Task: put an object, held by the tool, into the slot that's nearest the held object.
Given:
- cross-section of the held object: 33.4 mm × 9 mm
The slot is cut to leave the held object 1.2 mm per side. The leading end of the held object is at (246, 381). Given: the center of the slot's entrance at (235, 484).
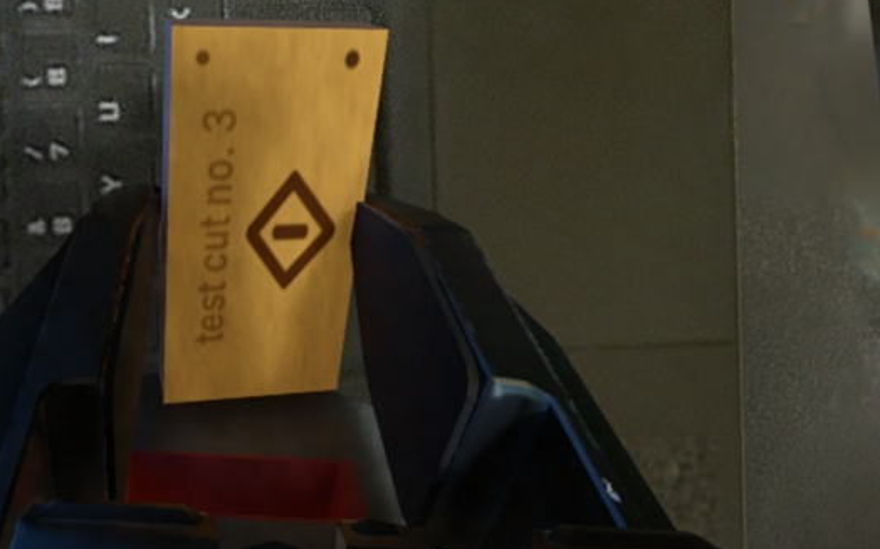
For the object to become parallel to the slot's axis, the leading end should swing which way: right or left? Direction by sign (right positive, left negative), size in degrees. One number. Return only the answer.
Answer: -0.5
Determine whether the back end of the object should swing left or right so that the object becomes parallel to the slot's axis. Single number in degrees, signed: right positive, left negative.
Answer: 0.5
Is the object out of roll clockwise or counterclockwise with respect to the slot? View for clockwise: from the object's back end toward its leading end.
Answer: Counterclockwise
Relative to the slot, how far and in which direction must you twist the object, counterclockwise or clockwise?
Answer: Twist it 10.9° clockwise.
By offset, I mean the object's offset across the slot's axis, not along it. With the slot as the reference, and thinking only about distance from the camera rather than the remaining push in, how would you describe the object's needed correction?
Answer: Closer to the camera
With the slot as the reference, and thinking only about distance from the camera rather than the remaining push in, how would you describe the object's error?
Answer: Further from the camera than the target
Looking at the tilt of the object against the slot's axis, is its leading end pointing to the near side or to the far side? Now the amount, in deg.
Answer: Far side, 1.2°
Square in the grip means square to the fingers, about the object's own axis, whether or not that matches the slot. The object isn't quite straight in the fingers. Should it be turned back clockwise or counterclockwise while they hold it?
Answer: It should be turned back clockwise, 11.4 degrees.
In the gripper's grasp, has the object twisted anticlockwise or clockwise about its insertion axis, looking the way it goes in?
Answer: Anticlockwise
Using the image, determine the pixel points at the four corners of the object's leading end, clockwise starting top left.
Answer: (158, 373), (320, 359), (336, 389), (163, 405)
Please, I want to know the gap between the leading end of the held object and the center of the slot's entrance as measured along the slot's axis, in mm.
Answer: 3 mm
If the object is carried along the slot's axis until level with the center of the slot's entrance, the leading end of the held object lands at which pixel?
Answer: (245, 394)
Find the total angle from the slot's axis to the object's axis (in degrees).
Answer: 1.3°
